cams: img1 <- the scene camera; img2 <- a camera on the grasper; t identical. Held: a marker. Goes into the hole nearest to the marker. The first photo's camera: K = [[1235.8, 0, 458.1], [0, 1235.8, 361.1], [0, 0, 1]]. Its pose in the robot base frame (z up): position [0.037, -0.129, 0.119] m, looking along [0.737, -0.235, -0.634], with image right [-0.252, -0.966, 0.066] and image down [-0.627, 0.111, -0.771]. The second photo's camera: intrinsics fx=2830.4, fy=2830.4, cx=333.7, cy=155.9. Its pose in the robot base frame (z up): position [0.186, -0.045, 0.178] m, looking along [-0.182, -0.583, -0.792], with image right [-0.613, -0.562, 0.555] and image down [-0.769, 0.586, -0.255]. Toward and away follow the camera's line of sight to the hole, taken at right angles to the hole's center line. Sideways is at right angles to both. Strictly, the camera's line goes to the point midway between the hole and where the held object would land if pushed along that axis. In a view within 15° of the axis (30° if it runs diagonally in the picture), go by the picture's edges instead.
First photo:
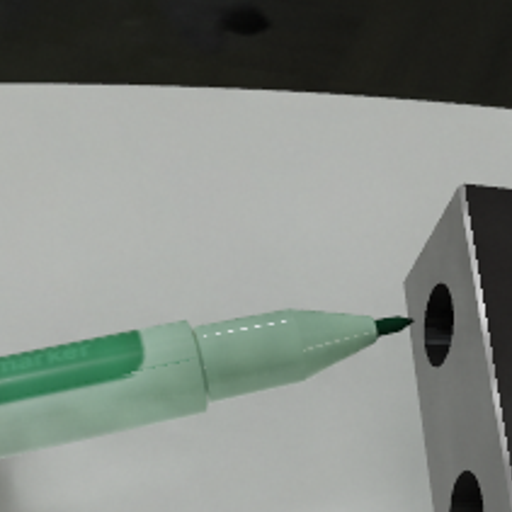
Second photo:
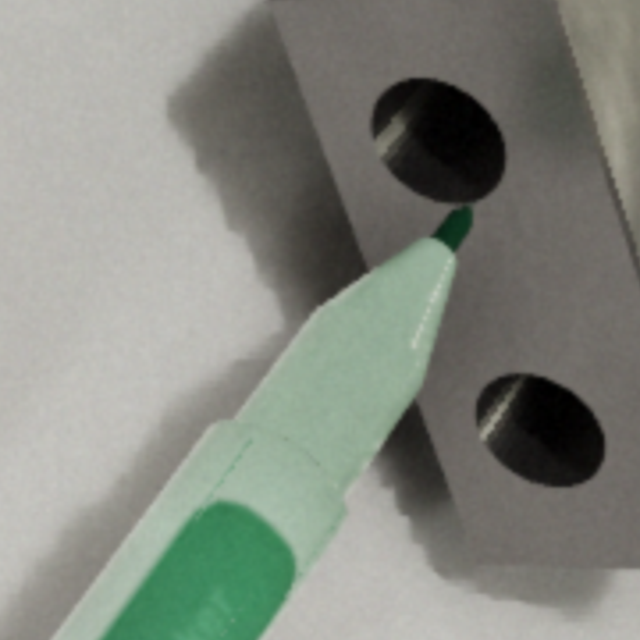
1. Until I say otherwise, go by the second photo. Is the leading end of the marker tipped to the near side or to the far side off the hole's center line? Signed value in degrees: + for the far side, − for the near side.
-15
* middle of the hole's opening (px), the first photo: [438, 325]
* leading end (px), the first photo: [416, 320]
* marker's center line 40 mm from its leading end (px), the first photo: [51, 397]
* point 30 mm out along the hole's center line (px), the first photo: [180, 308]
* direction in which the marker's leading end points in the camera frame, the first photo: [0.93, -0.21, 0.29]
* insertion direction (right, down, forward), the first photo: [0.93, 0.05, 0.36]
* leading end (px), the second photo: [474, 200]
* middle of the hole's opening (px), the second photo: [438, 141]
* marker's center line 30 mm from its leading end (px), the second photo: [232, 538]
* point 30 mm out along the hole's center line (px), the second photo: [233, 400]
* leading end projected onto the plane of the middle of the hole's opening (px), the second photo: [501, 165]
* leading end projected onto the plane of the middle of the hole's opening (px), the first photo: [452, 322]
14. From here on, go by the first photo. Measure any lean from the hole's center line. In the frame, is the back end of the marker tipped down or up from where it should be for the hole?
down
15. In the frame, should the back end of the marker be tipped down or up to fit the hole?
up
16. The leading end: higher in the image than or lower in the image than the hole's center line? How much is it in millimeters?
0 mm
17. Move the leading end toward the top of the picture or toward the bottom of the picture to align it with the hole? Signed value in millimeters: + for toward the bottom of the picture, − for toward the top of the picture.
0
